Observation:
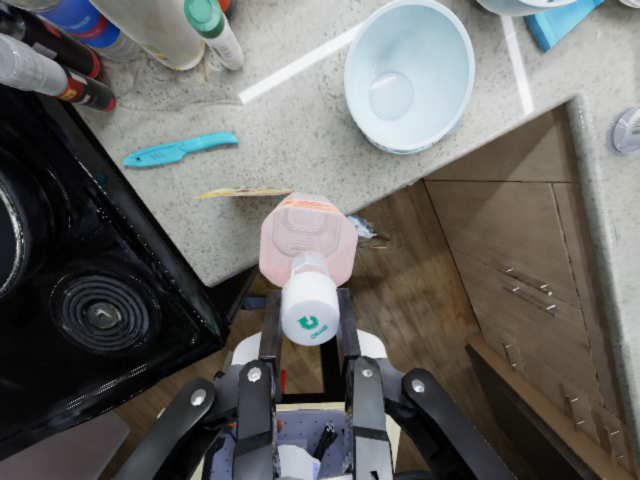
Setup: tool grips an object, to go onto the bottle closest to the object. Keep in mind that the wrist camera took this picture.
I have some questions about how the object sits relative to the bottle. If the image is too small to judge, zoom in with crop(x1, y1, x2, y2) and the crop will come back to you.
crop(250, 230, 360, 340)
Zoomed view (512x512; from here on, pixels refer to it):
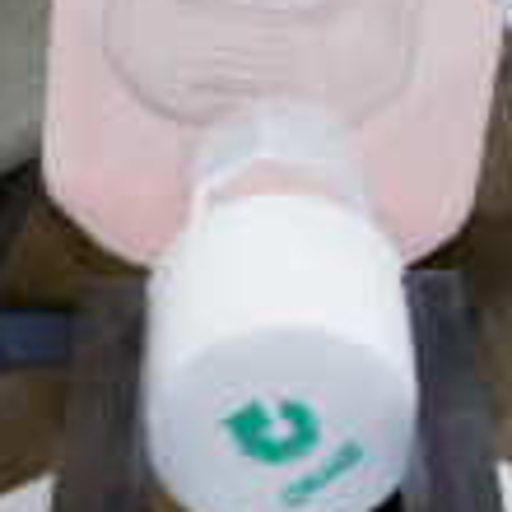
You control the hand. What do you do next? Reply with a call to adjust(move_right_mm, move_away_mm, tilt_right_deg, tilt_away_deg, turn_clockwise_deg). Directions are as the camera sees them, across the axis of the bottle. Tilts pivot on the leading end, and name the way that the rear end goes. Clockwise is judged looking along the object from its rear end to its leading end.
adjust(0.3, 0.0, 0, -8, 0)
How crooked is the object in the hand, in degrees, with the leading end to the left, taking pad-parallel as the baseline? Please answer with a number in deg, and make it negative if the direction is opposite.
0
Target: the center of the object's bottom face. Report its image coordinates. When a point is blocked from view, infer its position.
(278, 305)
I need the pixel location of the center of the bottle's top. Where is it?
(278, 236)
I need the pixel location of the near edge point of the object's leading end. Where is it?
(274, 191)
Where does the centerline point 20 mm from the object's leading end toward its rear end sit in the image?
(282, 416)
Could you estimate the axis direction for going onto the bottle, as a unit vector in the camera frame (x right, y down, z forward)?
[-0.06, -0.26, 0.96]
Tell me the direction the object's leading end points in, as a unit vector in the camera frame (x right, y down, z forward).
[-0.06, -0.38, 0.92]
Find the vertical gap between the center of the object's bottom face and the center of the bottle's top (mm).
20.4 mm
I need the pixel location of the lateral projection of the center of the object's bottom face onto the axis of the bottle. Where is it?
(280, 305)
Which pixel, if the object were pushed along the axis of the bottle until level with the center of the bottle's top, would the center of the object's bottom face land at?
(276, 236)
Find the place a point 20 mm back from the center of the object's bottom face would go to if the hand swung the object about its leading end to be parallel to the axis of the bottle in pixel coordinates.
(281, 396)
